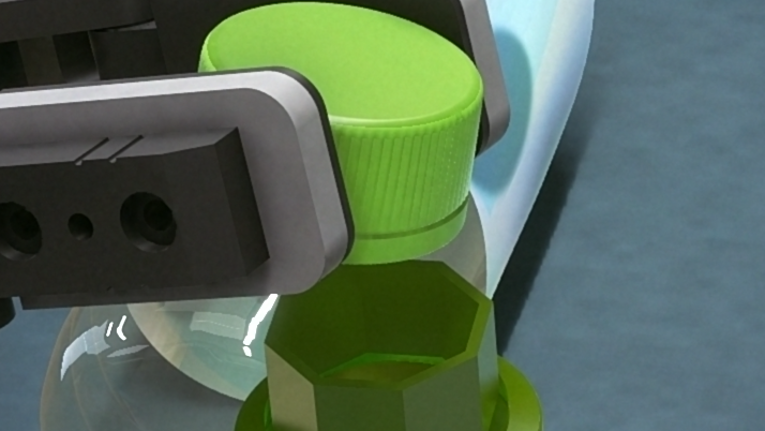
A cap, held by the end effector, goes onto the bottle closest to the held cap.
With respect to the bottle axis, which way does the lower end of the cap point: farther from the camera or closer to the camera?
Closer
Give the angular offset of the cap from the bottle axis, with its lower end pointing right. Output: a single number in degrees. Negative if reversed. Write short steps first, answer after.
Lower end at (323, 195)
10 mm back along its center line: (336, 110)
If it were straight, that would be at (315, 116)
The difference has a component of 21.7 px right
At about 9.65 px/mm, that's 21.7 / 9.65 = 2.2 mm
Its tail end leans asin(2.2 / 10) = 13° that way, so its lower end points left
Final answer: -13
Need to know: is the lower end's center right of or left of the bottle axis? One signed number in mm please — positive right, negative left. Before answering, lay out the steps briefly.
Lower end at (323, 195), bottle at (378, 322)
Gap along the axis ≈ 16.7 mm
Pushed straight on, it lands at (335, 322)
Its miss has a component of 43.0 px left
Scale that way ≈ 9.37 px/mm
Offset = 43.0 / 9.37 = 4.6 mm
Final answer: -4.6
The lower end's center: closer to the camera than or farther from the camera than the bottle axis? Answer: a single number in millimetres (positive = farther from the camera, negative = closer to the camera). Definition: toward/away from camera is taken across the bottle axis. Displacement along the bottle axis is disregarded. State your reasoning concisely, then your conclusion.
Lower end at (323, 195), bottle at (378, 322)
Gap along the axis ≈ 16.7 mm
Pushed straight on, it lands at (335, 322)
Its miss has a component of 3.1 px farther from the camera
Scale that way ≈ 5.57 px/mm
Offset = 3.1 / 5.57 = 0.6 mm
Final answer: +0.6
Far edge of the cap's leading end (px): (313, 130)
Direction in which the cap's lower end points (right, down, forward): [-0.16, 0.88, 0.45]
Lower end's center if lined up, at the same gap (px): (366, 194)
